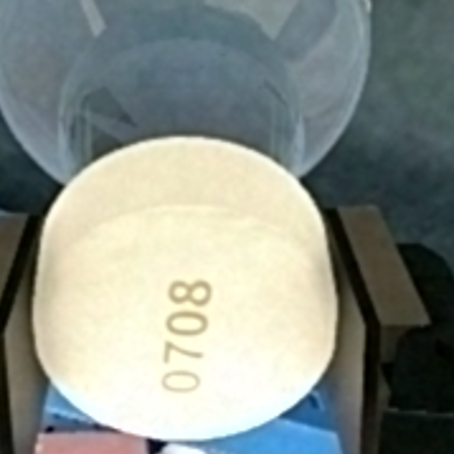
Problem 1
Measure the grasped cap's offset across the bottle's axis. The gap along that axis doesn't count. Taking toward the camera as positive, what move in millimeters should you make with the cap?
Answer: 2.4 mm
